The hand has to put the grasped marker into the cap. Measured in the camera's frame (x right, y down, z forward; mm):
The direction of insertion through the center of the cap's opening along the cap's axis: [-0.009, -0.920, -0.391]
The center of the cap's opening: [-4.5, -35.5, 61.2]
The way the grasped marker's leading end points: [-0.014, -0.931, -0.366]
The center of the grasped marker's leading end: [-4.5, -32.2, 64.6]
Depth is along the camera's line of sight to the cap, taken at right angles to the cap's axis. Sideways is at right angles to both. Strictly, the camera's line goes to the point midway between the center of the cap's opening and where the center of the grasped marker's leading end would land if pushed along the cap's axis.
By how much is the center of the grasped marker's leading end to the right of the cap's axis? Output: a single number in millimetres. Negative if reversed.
0.1
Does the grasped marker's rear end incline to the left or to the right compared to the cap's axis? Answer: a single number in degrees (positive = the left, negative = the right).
0
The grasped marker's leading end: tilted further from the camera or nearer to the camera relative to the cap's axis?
further
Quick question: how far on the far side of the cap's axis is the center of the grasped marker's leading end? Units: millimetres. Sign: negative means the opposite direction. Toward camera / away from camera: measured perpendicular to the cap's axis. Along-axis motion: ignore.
1.8
